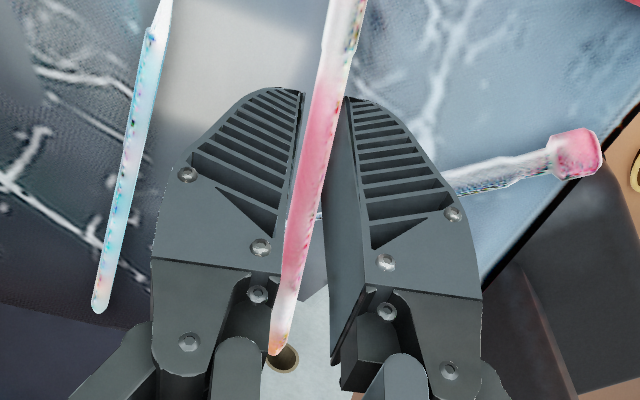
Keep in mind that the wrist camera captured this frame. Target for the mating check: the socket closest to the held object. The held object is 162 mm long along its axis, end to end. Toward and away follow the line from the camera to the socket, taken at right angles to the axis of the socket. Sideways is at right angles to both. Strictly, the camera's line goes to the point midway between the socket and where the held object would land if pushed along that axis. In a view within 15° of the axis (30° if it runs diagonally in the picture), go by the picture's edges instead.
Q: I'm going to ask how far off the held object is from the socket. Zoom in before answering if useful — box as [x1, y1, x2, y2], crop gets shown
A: [190, 270, 320, 400]
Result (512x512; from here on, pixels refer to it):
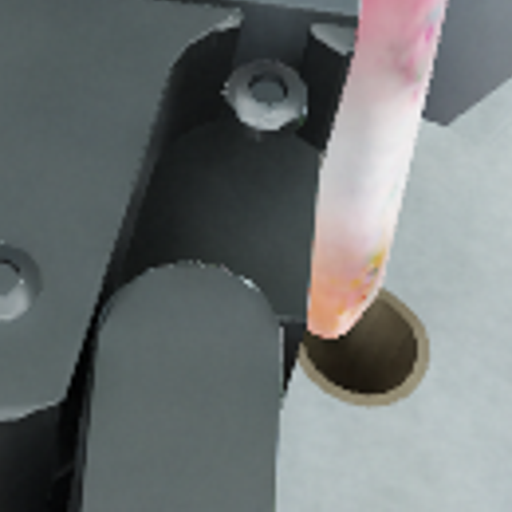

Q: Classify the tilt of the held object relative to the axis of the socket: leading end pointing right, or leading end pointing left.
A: right

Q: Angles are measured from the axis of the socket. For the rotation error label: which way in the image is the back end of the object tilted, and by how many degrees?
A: Left, 13°

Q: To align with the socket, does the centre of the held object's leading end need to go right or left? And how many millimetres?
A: 3.2 mm right

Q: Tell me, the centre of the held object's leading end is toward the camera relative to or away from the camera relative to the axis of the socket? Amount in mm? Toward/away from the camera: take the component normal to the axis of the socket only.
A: 3.6 mm toward

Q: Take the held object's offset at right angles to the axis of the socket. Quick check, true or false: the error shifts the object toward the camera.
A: True

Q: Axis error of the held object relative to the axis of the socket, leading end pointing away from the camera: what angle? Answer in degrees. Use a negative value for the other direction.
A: -5
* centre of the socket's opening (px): (360, 340)
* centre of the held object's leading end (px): (326, 318)
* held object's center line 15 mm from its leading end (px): (356, 177)
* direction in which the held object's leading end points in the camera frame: [-0.19, 0.85, 0.49]
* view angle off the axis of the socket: 38 degrees

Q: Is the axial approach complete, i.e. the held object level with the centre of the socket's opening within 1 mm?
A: no
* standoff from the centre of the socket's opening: 4.8 mm
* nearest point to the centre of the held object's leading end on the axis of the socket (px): (379, 308)
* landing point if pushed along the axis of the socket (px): (308, 351)
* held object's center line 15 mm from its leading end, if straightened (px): (388, 207)
